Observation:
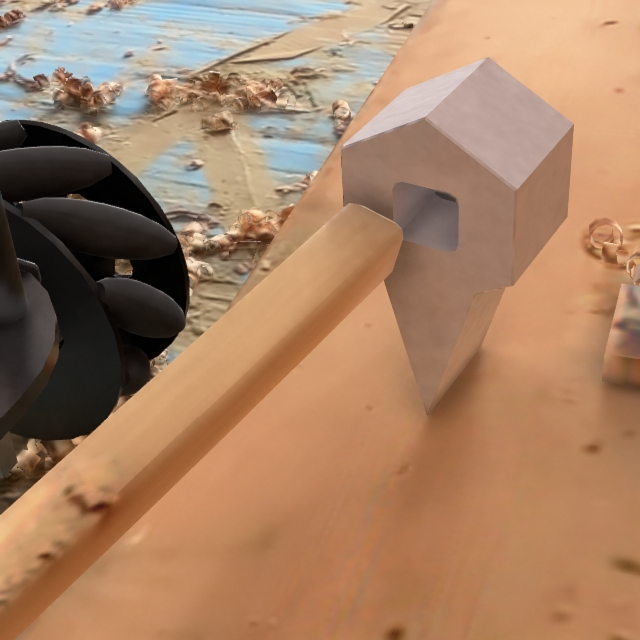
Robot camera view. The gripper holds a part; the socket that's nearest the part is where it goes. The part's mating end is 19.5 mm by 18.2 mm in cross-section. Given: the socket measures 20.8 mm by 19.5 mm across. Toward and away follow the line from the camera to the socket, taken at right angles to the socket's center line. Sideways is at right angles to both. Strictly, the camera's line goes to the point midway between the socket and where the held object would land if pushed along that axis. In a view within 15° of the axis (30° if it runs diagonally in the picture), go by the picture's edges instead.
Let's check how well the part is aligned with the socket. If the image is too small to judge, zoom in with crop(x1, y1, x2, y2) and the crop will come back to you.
crop(140, 80, 470, 410)
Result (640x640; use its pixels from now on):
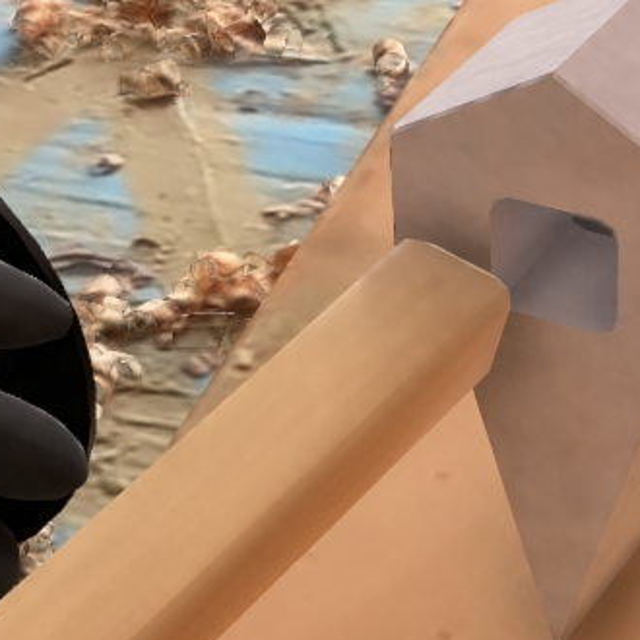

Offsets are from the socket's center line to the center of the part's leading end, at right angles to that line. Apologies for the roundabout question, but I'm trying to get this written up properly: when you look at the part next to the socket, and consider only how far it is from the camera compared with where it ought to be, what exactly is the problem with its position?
It's too far from the camera

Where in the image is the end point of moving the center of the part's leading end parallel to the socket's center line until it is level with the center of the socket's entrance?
[470, 282]

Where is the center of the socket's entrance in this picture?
[553, 265]

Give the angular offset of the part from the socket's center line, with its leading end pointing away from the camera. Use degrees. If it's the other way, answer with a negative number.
5

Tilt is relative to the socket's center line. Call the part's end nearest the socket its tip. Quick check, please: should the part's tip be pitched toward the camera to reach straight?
Yes

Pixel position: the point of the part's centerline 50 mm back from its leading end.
[281, 461]

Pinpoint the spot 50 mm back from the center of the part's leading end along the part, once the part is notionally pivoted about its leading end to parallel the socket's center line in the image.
[273, 483]

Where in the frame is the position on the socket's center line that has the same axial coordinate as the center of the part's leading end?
[535, 284]

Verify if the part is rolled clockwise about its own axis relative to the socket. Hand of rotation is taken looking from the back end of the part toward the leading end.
yes

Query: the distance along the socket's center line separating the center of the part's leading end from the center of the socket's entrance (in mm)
5.6 mm

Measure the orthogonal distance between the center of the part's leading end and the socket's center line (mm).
15.4 mm
